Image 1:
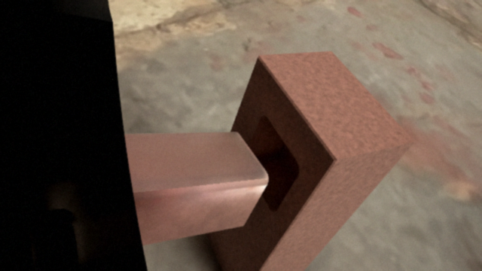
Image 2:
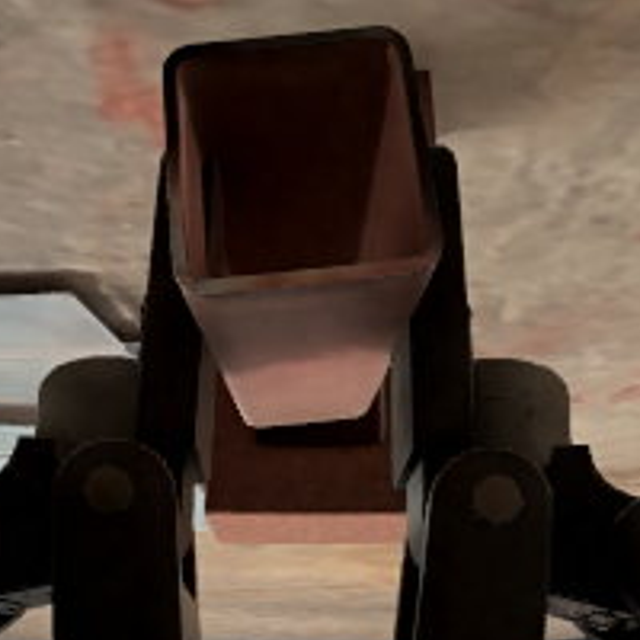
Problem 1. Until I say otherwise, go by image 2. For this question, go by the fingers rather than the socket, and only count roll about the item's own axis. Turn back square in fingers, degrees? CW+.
+7°
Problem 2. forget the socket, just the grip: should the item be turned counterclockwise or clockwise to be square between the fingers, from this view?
clockwise
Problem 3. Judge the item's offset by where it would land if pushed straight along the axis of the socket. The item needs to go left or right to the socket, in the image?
Right
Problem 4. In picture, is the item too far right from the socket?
No
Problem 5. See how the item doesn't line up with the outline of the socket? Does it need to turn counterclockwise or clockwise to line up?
clockwise
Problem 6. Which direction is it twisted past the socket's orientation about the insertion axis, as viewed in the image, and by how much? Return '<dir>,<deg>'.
counterclockwise,6
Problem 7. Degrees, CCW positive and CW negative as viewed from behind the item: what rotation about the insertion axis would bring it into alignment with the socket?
-6°
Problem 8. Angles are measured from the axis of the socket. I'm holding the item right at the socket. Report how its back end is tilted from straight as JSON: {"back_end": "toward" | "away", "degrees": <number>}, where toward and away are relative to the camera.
{"back_end": "toward", "degrees": 10}
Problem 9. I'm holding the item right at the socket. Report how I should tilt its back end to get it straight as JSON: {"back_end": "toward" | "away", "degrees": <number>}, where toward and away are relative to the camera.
{"back_end": "away", "degrees": 10}
